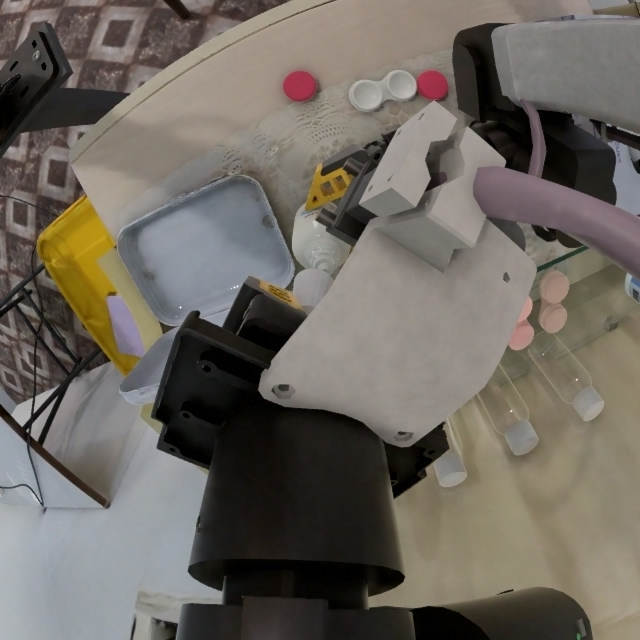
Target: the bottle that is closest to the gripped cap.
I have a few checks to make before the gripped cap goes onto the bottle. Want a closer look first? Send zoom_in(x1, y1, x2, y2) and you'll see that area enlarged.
zoom_in(260, 230, 360, 330)
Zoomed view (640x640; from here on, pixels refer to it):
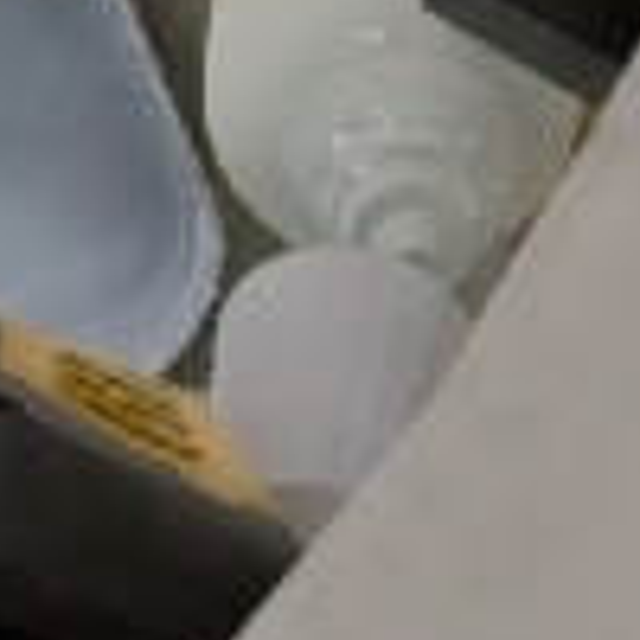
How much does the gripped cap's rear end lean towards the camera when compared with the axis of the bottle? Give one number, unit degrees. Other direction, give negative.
-12
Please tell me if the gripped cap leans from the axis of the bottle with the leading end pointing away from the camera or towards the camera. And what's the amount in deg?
Towards, 12 degrees
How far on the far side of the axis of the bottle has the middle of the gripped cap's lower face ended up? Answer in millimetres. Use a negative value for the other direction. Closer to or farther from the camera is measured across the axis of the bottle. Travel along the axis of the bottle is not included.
5
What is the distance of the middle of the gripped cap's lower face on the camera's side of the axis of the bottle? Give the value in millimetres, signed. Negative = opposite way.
-5
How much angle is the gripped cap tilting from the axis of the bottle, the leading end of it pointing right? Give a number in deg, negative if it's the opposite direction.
9
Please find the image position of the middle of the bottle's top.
[414, 272]
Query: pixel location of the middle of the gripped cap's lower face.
[347, 350]
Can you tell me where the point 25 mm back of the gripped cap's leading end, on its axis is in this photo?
[312, 529]
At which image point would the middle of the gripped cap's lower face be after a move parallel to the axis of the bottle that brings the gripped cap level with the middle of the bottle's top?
[346, 326]
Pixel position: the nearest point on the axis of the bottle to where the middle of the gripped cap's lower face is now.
[417, 295]
